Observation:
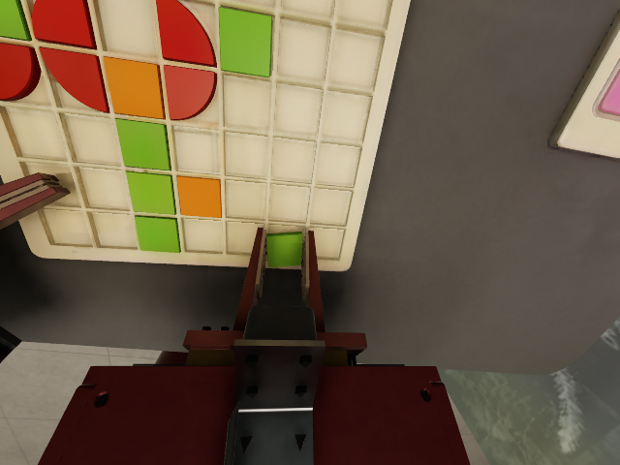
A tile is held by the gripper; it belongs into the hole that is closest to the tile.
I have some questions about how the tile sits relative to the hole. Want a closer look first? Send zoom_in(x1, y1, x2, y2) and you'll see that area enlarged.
zoom_in(260, 210, 360, 310)
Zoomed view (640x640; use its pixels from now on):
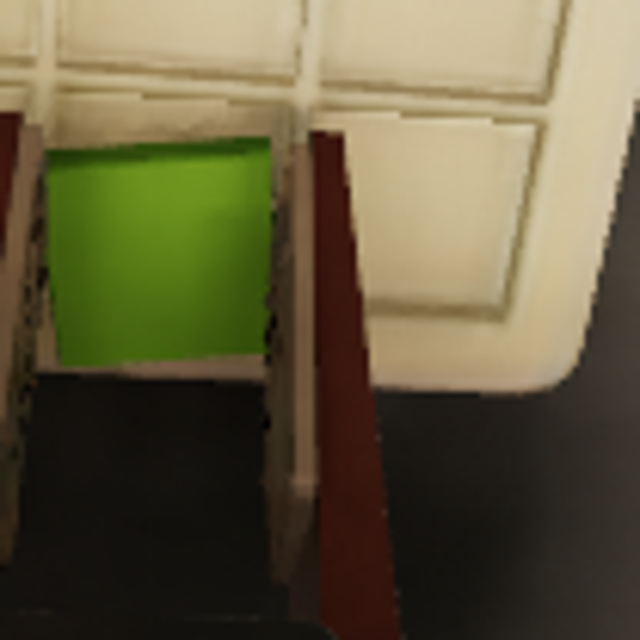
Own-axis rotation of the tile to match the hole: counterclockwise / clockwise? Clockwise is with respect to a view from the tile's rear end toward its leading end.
Clockwise
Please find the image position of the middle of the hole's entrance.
[165, 204]
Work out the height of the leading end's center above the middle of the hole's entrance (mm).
0.7 mm
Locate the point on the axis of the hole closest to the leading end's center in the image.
[165, 206]
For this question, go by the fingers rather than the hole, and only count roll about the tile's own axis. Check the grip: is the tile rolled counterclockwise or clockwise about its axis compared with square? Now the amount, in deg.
Counterclockwise, 8°
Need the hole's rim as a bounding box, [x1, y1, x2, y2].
[41, 85, 295, 313]
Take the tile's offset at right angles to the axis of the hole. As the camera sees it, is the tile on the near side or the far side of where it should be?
the far side
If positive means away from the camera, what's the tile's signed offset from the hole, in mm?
+4.9 mm
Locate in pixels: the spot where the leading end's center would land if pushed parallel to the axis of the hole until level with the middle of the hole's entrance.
[163, 242]
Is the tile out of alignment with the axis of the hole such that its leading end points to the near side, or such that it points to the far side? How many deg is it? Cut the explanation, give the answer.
Near side, 1°
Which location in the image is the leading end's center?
[163, 245]
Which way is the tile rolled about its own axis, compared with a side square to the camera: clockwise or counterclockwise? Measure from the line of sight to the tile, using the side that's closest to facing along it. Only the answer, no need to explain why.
Counterclockwise
